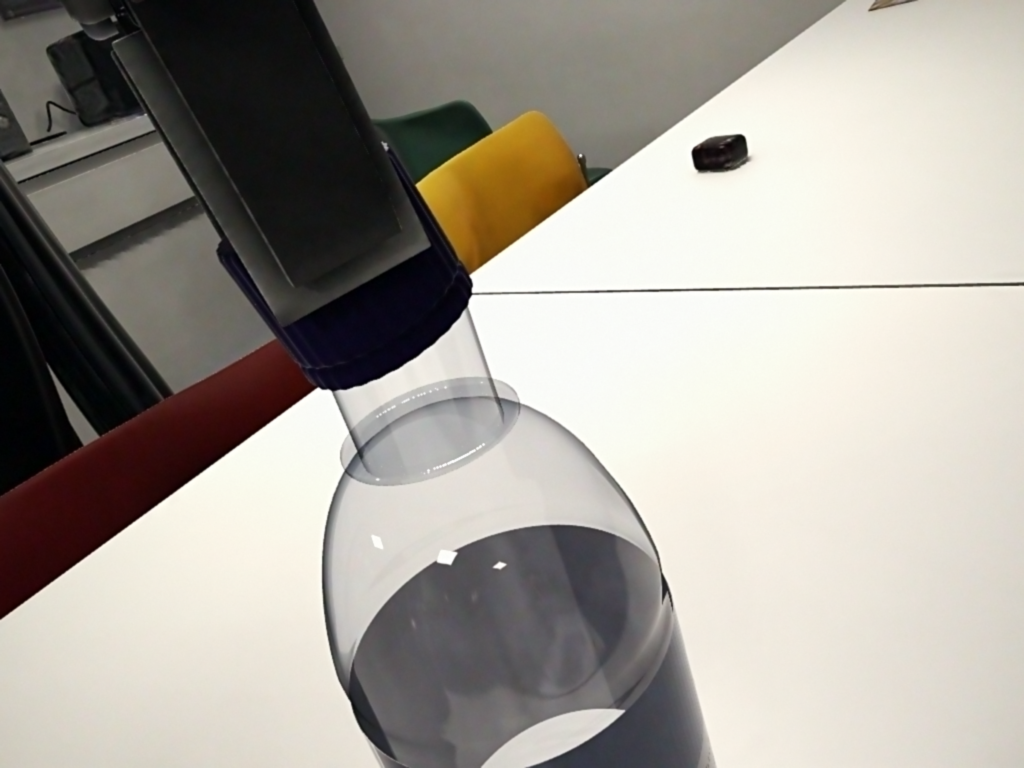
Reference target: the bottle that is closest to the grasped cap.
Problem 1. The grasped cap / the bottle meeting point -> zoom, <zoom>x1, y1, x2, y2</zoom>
<zoom>280, 190, 610, 520</zoom>
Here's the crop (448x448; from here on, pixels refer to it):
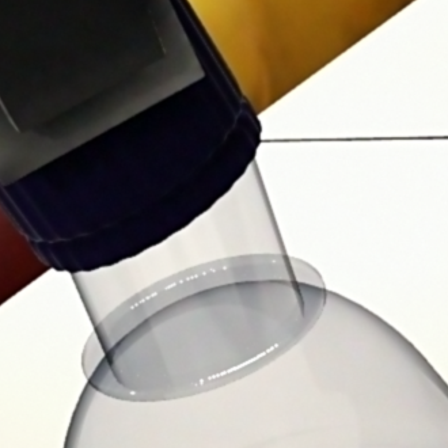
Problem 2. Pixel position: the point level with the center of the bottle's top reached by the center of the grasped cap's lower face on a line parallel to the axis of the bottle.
(200, 314)
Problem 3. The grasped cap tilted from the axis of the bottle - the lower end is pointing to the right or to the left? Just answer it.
Right
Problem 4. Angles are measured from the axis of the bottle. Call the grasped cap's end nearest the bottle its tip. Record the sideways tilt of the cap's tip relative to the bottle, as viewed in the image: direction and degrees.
Right, 12.3°
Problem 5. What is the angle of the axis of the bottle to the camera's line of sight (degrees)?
64.0
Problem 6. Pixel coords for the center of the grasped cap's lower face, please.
(152, 190)
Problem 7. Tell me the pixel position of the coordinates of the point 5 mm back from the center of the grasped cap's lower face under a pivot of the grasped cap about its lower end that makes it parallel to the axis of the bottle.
(137, 151)
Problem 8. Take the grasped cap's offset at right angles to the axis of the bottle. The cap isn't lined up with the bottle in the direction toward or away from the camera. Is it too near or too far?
Too far
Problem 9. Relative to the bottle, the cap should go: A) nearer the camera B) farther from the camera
A
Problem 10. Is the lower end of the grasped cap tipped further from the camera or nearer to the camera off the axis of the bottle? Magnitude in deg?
2.5° further
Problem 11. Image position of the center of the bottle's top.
(201, 316)
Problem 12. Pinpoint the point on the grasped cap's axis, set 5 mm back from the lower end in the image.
(129, 156)
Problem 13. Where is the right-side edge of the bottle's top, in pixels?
(320, 270)
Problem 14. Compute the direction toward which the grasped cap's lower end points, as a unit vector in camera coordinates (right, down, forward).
[0.46, 0.75, 0.48]
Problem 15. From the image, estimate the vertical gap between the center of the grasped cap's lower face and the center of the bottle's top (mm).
17
